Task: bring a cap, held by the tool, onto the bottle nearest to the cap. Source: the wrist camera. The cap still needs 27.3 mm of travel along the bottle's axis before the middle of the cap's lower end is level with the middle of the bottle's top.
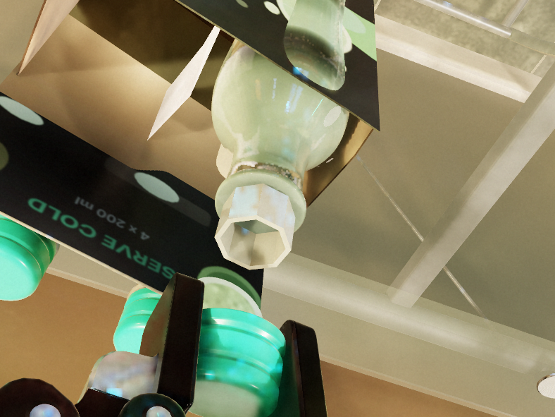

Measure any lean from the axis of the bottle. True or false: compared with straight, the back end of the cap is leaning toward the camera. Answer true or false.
false
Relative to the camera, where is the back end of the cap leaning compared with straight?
Away from the camera
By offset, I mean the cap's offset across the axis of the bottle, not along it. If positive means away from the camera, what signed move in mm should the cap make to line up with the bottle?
-4 mm
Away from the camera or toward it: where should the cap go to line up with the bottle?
Toward it
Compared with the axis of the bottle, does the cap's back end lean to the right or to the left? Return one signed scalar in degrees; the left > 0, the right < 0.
0
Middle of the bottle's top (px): (252, 243)
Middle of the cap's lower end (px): (232, 335)
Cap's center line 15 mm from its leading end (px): (220, 395)
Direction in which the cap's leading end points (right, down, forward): [0.15, -0.76, 0.63]
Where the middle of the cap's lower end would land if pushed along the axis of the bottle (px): (249, 254)
